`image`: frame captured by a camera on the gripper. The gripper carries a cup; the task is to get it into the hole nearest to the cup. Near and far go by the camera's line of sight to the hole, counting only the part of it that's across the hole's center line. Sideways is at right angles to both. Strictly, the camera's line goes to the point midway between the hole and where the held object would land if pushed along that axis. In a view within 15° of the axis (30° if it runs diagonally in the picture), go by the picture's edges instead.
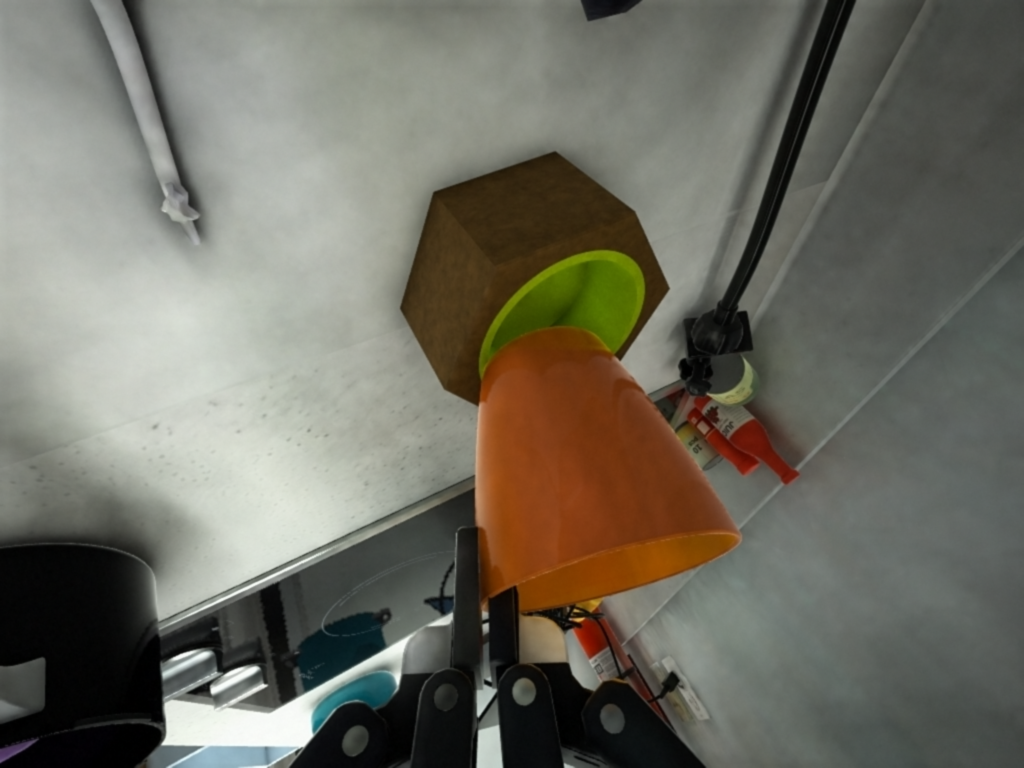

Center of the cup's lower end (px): (543, 366)
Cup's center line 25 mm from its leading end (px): (560, 421)
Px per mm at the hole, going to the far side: 1.4
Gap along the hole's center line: 7.3 mm
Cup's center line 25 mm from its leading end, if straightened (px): (578, 412)
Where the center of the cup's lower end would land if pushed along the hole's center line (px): (534, 354)
